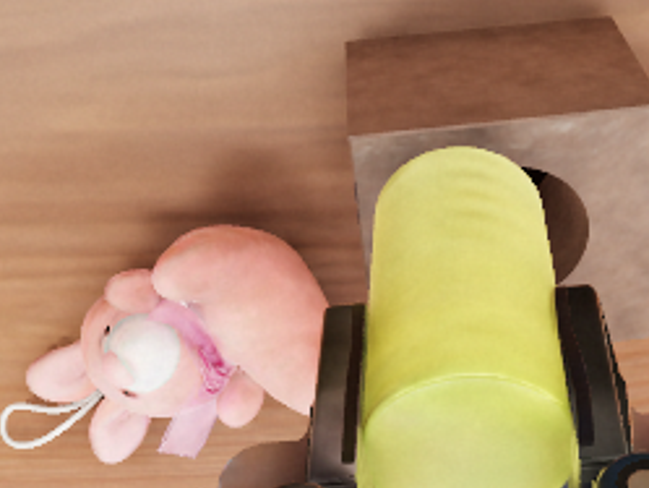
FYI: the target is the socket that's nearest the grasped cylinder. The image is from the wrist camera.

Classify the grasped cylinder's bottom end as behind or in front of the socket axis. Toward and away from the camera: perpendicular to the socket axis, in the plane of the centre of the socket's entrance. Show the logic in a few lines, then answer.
Leading end at (458, 217), socket at (507, 238)
Gap along the axis ≈ 9.2 mm
Pushed straight in, it lands at (453, 190)
Its miss has a component of 58.6 px toward the viewer
Scale that way ≈ 4.39 px/mm
Offset = 58.6 / 4.39 = 13.3 mm
So: in front

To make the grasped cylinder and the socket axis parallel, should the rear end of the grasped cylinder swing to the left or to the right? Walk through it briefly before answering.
Leading end at (458, 217)
50 mm back along its center line: (468, 415)
If it were straight, that would be at (495, 412)
The difference has a component of 27.2 px to the left
At about 7.15 px/mm, that's 27.2 / 7.15 = 3.8 mm
Its rear end leans asin(3.8 / 50) = 4° that way, so its leading end points to the right
So: right

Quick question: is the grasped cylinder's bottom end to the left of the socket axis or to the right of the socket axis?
left
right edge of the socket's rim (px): (588, 219)
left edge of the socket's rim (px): (426, 256)
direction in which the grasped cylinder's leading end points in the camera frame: [0.00, -0.46, 0.89]
